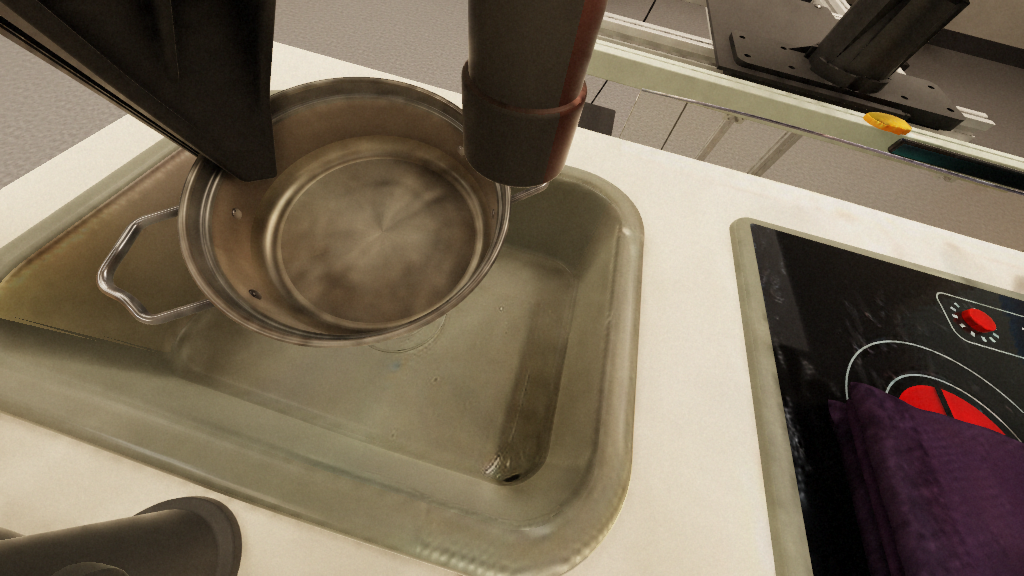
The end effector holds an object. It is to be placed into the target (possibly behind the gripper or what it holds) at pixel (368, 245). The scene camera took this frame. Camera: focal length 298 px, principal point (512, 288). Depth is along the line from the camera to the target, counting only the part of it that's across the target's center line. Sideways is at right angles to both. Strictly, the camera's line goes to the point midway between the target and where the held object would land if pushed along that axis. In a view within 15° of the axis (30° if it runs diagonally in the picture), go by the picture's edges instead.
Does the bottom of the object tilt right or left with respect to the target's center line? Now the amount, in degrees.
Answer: Right, 4 degrees
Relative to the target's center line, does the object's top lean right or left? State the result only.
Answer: Left
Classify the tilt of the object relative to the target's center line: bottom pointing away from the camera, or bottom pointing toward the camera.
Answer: Away
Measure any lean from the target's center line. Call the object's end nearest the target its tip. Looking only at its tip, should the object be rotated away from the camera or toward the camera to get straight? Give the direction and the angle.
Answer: Toward the camera, 9°
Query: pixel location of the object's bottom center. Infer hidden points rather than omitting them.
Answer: (383, 233)
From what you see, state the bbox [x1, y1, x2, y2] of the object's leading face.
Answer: [270, 152, 484, 334]
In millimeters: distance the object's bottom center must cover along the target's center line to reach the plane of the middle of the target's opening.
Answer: 7.1 mm
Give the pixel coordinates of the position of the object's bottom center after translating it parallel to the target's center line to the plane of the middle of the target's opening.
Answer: (387, 244)
